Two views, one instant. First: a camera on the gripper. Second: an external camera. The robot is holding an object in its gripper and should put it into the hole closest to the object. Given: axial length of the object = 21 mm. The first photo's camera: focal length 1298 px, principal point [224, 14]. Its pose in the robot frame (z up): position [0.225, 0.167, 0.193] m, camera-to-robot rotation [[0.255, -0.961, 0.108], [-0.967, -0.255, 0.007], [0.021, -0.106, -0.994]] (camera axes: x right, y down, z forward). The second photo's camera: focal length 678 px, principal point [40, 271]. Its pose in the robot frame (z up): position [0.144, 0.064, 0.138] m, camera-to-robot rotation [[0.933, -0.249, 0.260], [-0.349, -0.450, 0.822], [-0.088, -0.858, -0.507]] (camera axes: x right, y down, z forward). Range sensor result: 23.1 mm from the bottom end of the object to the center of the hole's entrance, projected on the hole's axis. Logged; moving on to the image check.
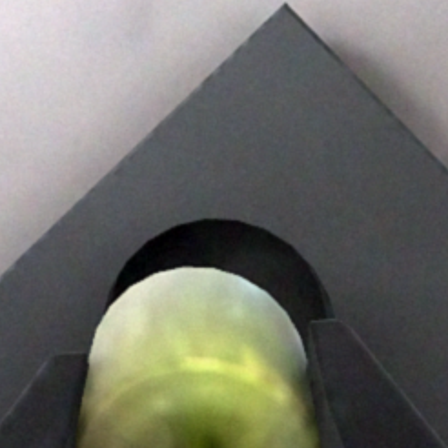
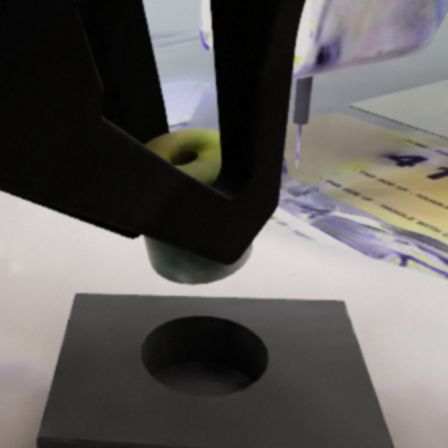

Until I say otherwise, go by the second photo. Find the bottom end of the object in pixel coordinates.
[199, 249]
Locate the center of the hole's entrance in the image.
[203, 352]
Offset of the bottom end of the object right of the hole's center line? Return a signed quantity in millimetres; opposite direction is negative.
-1.5
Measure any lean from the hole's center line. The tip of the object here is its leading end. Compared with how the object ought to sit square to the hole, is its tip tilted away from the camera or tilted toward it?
Away from the camera
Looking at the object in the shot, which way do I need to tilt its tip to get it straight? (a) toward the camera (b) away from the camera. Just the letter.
a
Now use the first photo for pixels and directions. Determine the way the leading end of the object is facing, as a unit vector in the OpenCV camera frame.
[-0.02, -0.12, 0.99]
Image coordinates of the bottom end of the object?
[199, 374]
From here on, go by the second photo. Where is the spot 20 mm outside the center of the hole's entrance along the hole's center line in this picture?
[207, 268]
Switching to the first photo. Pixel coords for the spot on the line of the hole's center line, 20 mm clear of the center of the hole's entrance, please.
[224, 372]
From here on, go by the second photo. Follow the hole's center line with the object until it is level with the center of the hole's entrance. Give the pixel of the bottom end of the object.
[196, 346]
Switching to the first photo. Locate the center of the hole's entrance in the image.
[220, 341]
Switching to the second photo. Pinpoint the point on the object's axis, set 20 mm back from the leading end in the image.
[184, 159]
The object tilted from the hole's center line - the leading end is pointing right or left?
Right
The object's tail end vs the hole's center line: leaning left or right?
Left
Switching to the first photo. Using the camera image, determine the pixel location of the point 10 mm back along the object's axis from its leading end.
[198, 421]
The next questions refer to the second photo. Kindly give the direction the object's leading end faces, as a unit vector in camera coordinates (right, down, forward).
[0.27, 0.76, 0.59]
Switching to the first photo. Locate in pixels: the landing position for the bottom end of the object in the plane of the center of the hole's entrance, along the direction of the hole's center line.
[198, 337]
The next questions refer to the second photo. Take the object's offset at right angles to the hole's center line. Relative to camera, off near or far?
Far
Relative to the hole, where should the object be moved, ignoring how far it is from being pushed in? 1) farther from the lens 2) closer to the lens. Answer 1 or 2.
2
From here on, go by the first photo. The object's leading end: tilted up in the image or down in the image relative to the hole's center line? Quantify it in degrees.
Up, 13°
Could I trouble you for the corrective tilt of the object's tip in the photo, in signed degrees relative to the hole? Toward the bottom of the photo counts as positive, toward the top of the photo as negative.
+13°
